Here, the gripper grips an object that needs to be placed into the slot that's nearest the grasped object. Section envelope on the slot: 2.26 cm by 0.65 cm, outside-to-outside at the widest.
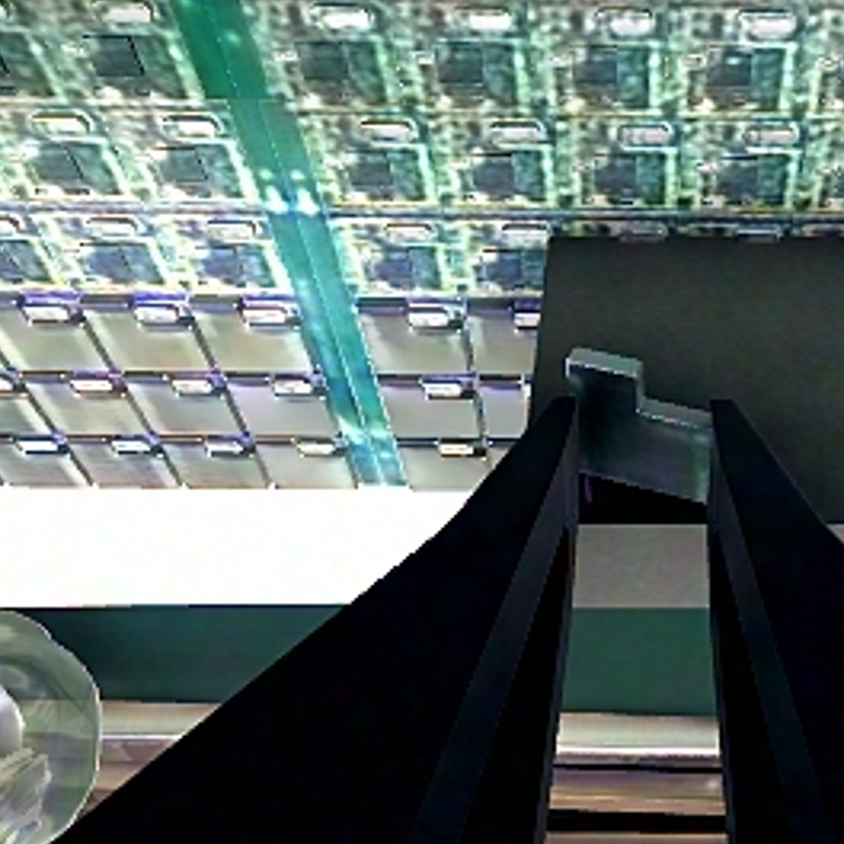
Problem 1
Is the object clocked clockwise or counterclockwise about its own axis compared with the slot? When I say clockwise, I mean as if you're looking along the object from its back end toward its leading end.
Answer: Clockwise
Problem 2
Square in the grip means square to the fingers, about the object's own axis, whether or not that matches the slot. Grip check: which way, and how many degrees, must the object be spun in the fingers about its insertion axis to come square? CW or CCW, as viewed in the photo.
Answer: CCW 16°
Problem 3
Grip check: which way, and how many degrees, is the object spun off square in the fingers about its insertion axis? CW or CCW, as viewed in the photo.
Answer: CW 16°
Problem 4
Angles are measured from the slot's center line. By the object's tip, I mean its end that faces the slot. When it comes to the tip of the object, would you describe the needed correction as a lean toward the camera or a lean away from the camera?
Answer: Away
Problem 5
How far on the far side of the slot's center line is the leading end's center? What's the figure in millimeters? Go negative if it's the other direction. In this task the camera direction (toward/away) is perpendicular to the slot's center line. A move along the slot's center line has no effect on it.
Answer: -2.5
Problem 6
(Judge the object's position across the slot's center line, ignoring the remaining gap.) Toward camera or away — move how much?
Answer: 2.5 mm away from the camera.
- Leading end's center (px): [643, 481]
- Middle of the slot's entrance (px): [671, 479]
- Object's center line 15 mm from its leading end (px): [643, 400]
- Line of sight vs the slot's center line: 30 deg
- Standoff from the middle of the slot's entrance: 3.7 mm
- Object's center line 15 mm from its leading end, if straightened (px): [643, 414]
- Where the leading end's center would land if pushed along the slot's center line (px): [643, 496]
